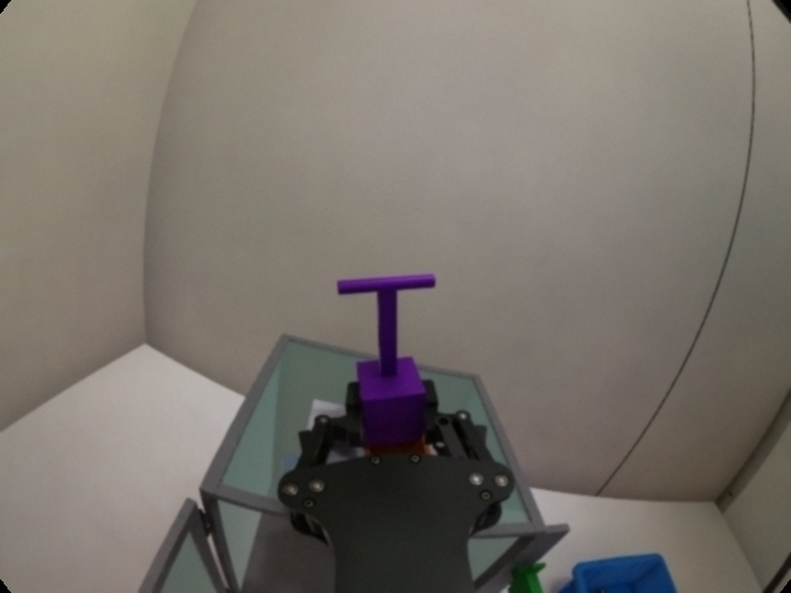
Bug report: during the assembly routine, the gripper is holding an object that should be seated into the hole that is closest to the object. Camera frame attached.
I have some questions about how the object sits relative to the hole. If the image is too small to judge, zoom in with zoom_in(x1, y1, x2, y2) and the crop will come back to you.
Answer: zoom_in(260, 220, 510, 470)
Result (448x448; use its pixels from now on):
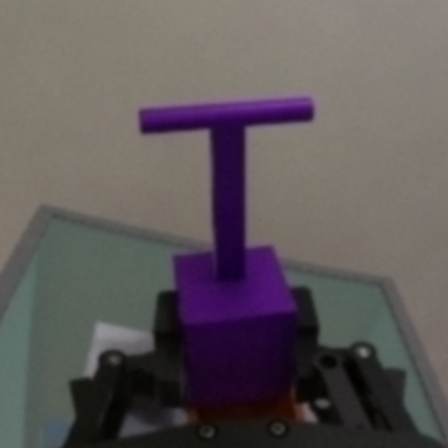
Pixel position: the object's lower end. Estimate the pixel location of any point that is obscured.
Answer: [232, 365]
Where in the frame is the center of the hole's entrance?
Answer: [246, 399]
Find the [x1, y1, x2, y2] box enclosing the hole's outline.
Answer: [197, 359, 300, 441]
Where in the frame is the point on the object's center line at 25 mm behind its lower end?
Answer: [231, 305]
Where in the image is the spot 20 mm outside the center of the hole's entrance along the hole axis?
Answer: [264, 352]
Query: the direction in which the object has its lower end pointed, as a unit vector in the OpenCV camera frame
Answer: [0.00, 0.90, 0.43]
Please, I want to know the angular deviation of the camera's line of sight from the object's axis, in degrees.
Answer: 43
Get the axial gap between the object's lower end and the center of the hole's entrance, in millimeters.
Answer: 7
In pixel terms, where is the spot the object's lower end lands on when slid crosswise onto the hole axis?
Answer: [252, 384]
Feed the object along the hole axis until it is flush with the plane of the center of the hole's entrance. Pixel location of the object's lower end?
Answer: [227, 380]
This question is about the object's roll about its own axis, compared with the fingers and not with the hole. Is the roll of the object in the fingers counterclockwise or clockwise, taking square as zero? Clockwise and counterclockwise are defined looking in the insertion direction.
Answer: counterclockwise
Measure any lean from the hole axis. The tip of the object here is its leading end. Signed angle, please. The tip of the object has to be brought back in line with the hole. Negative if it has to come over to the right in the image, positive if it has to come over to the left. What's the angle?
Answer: 13°
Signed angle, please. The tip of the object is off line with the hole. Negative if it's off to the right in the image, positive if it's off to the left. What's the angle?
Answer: -13°
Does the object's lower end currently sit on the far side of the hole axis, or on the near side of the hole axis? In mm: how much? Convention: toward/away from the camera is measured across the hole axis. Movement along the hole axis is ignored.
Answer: 6 mm to the far side
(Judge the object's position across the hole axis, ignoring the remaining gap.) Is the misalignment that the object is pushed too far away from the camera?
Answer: Yes
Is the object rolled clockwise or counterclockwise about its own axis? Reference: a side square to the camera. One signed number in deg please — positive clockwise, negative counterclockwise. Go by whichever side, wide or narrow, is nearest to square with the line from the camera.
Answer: -9
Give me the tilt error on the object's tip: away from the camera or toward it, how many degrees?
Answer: Away from the camera, 9°
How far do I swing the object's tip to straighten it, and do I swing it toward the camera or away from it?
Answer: 9°, toward the camera
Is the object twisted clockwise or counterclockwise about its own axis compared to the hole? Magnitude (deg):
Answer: 8° counterclockwise
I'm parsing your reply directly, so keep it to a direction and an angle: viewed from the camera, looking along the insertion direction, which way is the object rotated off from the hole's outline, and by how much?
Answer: counterclockwise 8°
